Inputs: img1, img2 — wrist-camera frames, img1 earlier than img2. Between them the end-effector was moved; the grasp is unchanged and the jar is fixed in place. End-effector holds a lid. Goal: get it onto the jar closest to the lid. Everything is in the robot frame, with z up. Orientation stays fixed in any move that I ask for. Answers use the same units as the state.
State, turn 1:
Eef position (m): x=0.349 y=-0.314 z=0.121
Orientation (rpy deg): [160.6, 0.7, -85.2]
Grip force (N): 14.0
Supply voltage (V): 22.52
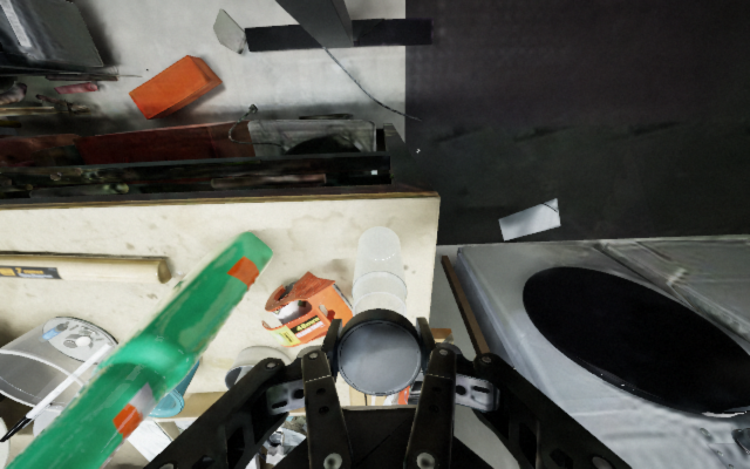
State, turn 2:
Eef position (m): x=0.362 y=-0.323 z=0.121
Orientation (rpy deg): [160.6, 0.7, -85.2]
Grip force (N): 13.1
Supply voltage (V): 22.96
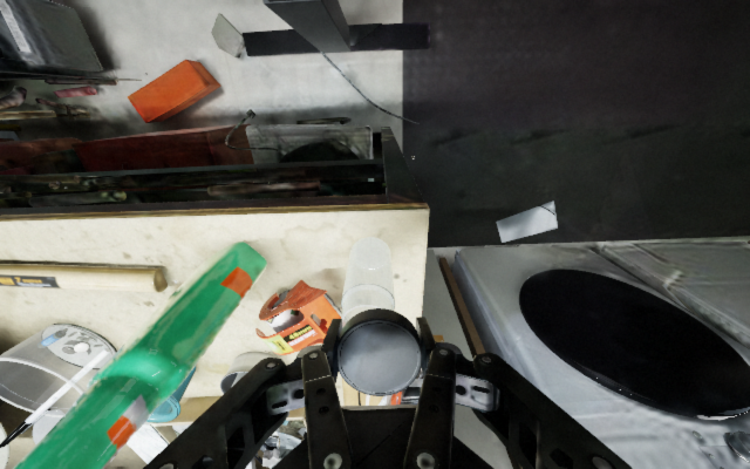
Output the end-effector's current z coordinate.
0.121
